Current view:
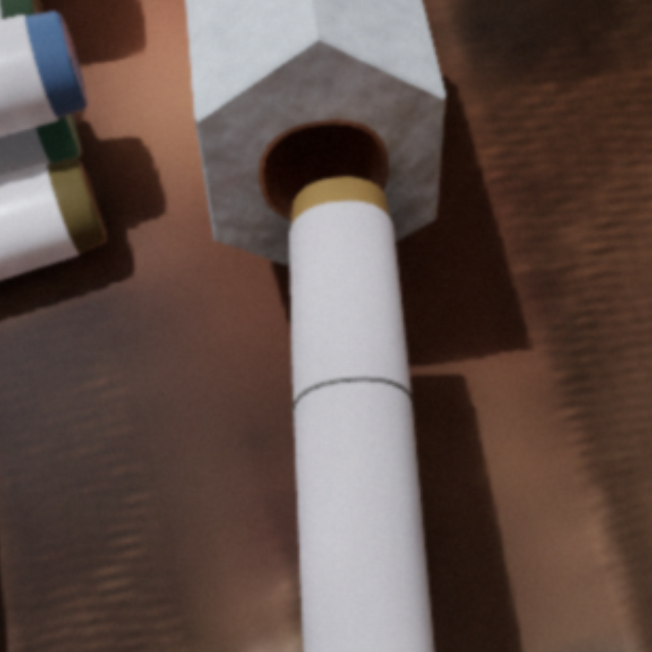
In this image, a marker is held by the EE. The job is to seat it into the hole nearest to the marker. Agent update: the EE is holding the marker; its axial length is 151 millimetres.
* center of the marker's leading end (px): [339, 207]
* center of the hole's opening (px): [323, 174]
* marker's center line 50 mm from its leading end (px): [358, 500]
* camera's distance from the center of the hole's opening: 16.7 cm
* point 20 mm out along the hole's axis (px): [339, 271]
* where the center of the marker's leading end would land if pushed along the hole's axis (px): [338, 198]

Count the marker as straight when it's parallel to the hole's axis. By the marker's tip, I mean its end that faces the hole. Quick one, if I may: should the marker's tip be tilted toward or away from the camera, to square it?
Away

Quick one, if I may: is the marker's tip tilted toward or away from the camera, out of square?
Toward

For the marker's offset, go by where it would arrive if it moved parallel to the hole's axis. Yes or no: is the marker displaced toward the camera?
No

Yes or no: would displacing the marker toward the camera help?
Yes
